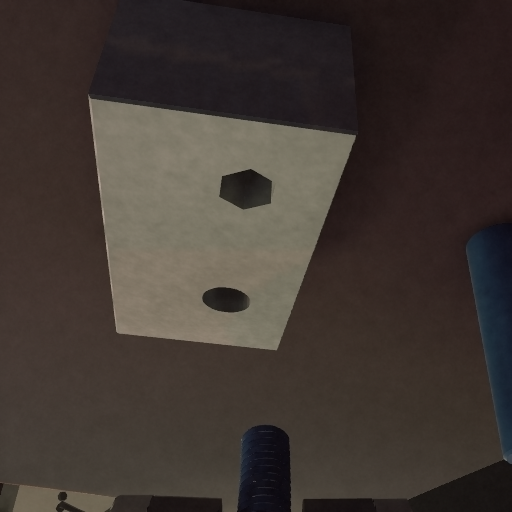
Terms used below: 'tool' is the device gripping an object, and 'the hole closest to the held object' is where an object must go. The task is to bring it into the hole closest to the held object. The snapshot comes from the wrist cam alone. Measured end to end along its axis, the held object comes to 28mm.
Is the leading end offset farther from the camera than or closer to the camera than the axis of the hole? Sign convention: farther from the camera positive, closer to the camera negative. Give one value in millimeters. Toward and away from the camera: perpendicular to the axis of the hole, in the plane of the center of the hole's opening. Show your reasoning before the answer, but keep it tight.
Leading end at x=265, y=439, hole at x=226, y=300
Gap along the axis ≈ 27.8 mm
Pushed straight in, it lands at x=271, y=295
Its miss has a component of 7.8 px closer to the camera
Scale that way ≈ 2.71 px/mm
Offset = 7.8 / 2.71 = 2.9 mm
Answer: -2.9
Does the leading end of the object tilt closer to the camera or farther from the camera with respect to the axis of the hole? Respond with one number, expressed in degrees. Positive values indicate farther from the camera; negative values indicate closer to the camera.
23
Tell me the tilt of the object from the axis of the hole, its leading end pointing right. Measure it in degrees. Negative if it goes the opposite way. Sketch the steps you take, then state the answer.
Leading end at x=265, y=439
10 mm back along its center line: x=263, y=491
If it were straight, that would be at x=263, y=503
The difference has a component of 1.2 px left
At about 6.57 px/mm, that's 1.2 / 6.57 = 0.2 mm
Its tail end leans asin(0.2 / 10) = 1° that way, so its leading end points right
Answer: 1
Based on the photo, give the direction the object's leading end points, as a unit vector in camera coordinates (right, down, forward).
[0.05, -0.51, 0.86]
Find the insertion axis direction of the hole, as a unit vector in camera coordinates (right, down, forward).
[0.05, -0.81, 0.58]
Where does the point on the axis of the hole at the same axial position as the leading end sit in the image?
x=213, y=441
